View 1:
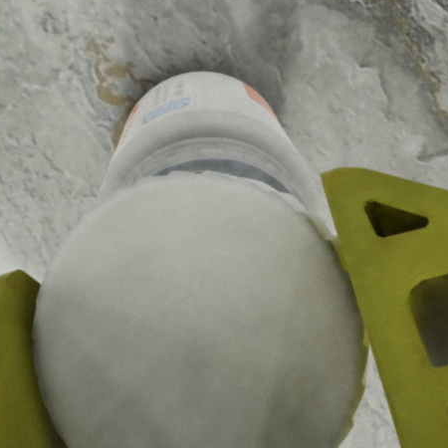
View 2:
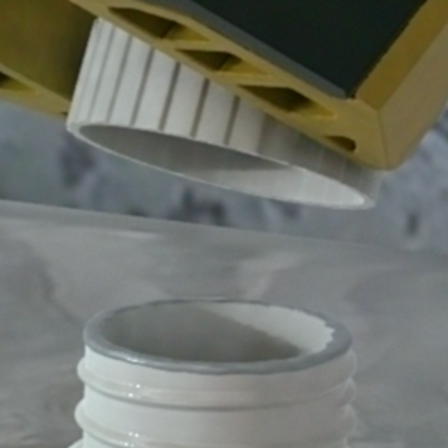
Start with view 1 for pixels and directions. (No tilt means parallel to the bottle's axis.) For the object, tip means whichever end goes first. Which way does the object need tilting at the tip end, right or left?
Left
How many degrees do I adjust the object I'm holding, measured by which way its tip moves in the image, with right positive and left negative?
-12.9°
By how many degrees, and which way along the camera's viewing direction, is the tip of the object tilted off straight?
20.5° away from the camera
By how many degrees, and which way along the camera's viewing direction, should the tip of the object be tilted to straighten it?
20.5° toward the camera
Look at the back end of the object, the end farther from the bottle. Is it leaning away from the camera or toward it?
Toward it
